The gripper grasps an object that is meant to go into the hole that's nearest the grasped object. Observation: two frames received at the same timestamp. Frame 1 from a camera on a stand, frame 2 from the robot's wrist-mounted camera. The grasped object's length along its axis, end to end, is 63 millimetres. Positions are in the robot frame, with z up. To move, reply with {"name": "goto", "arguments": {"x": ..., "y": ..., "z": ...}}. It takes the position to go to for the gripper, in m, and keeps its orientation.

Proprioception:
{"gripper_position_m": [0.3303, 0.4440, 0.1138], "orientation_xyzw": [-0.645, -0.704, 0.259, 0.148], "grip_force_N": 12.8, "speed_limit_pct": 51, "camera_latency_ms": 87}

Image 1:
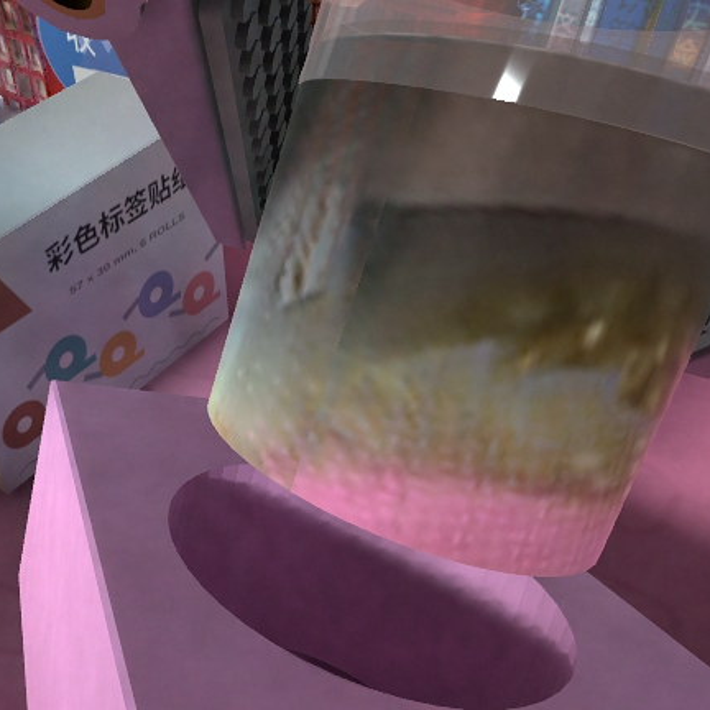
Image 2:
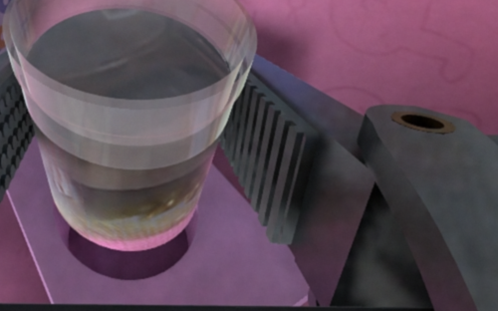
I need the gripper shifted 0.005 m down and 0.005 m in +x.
{"name": "goto", "arguments": {"x": 0.3353, "y": 0.4440, "z": 0.1088}}
